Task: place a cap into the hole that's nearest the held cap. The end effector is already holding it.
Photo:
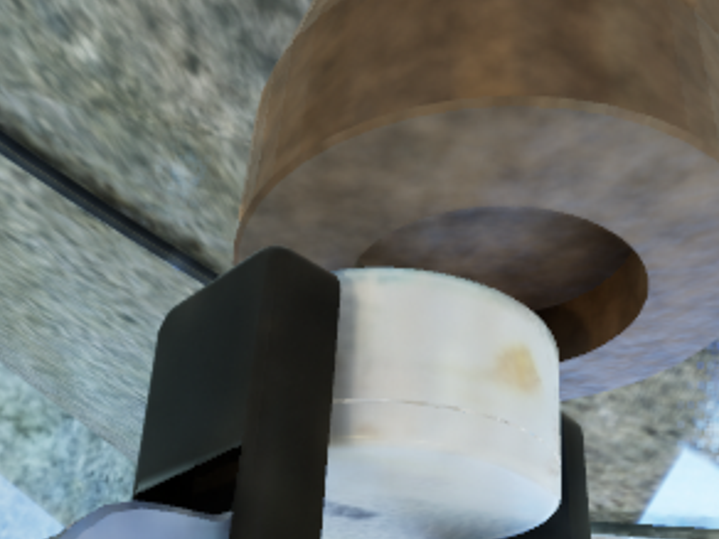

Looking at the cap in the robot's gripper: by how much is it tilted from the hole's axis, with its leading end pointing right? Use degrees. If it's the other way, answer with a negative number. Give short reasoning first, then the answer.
Leading end at (394, 363)
10 mm back along its center line: (390, 436)
If it were straight, that would be at (390, 437)
The difference has a component of 0.2 px right
At about 8.26 px/mm, that's 0.2 / 8.26 = 0.0 mm
Its tail end leans asin(0.0 / 10) = 0° that way
Final answer: 0

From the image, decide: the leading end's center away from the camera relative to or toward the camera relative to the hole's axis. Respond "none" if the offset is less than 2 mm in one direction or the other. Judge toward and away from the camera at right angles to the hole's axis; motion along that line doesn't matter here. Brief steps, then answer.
Leading end at (394, 363), hole at (494, 304)
Gap along the axis ≈ 14.9 mm
Pushed straight in, it lands at (399, 265)
Its miss has a component of 37.4 px toward the camera
Scale that way ≈ 3.98 px/mm
Offset = 37.4 / 3.98 = 9.4 mm
Final answer: Toward
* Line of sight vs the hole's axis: 58°
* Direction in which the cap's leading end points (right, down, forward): [0.03, -0.90, 0.43]
